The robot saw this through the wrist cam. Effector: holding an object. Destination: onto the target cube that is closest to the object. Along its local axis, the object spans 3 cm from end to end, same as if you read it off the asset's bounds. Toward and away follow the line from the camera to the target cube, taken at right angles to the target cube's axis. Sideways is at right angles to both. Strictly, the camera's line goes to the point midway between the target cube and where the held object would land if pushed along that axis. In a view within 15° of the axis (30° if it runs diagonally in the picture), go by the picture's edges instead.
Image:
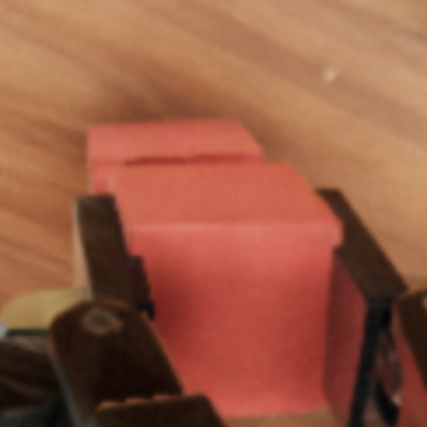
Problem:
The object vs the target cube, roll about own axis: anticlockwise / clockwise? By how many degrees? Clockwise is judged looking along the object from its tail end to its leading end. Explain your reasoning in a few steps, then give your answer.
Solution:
Across its leading end, its midline runs from x=106, y=251 to x=284, y=246
Matched to the target cube, that would run from x=107, y=256 to x=284, y=240
So it's rolled about 3° clockwise
So: clockwise, 3 deg
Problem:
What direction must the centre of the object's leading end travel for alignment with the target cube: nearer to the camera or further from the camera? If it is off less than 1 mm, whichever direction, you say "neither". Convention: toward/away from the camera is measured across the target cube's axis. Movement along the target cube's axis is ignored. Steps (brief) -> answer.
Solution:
Leading end at x=196, y=248, target cube at x=181, y=241
Gap along the axis ≈ 6.9 mm
Pushed straight on, it lands at x=192, y=236
Its miss has a component of 0.8 px nearer to the camera
Scale that way ≈ 5.7 px/mm
Offset = 0.8 / 5.7 = 0.1 mm
So: neither
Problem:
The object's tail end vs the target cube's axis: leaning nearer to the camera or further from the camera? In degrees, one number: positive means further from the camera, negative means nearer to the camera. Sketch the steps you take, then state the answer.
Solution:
If it were straight, the object would be seen about 18° from end-on
It's seen about 22° from end-on
Its tail end leans 22 - 18 = 4° further from the camera, so its leading end points nearer to the camera
So: 4
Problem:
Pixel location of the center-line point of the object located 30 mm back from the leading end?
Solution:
x=233, y=321
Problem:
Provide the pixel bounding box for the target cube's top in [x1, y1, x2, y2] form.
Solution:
[89, 149, 266, 330]
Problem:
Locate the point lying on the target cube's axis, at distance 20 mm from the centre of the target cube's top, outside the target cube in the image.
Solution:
x=194, y=279
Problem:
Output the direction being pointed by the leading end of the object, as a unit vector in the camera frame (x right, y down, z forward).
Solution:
[0.01, -0.22, 0.98]
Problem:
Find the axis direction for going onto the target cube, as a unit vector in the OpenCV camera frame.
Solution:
[0.07, -0.18, 0.98]
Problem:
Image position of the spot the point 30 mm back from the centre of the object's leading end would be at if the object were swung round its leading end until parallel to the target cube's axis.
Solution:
x=221, y=313
